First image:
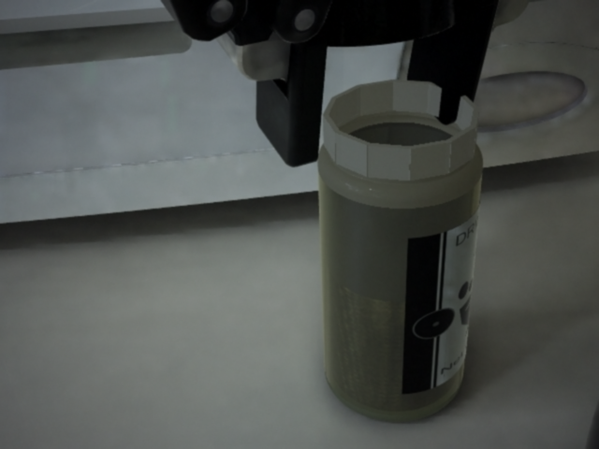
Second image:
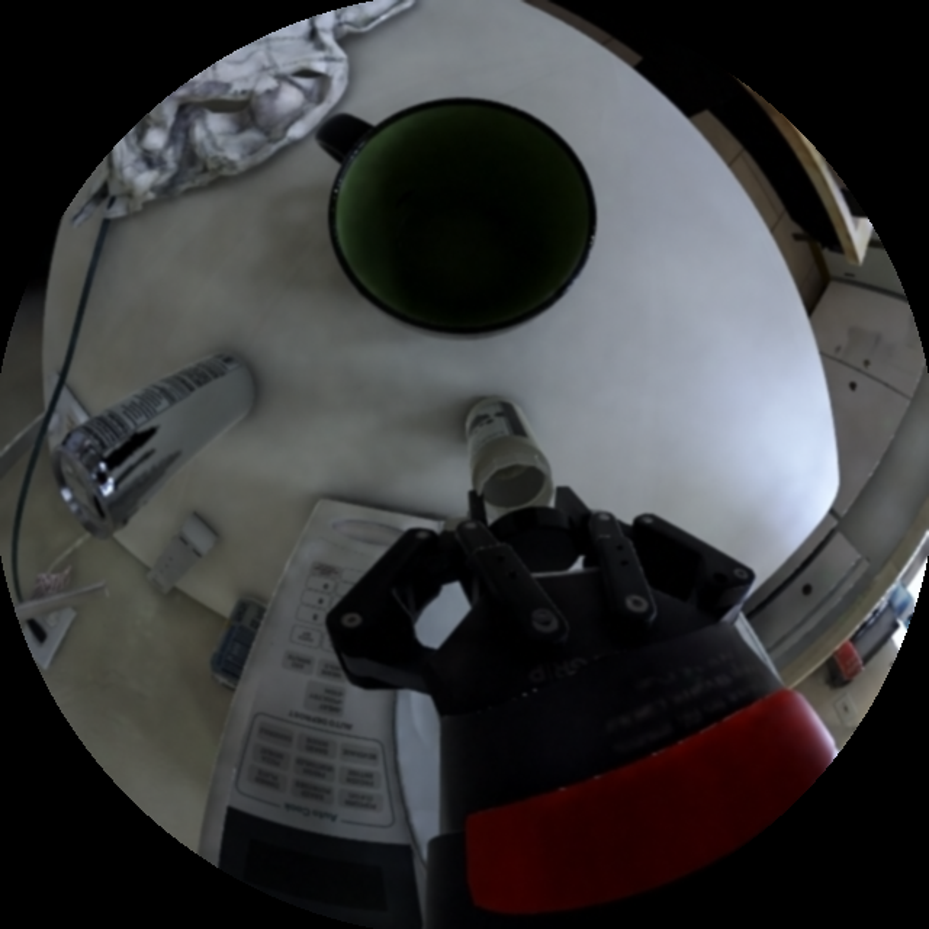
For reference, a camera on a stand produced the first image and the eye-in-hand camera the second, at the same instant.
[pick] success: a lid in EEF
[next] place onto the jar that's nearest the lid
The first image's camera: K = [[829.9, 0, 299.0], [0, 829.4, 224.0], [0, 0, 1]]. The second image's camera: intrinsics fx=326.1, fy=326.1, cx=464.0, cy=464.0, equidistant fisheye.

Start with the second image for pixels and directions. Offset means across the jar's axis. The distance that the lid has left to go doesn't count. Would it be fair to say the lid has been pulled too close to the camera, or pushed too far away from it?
pushed

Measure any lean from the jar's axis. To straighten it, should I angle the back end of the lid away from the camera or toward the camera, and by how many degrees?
Toward the camera, 7 degrees

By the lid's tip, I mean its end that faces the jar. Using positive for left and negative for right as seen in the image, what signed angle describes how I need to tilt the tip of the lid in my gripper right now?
2°

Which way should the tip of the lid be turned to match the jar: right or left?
Left
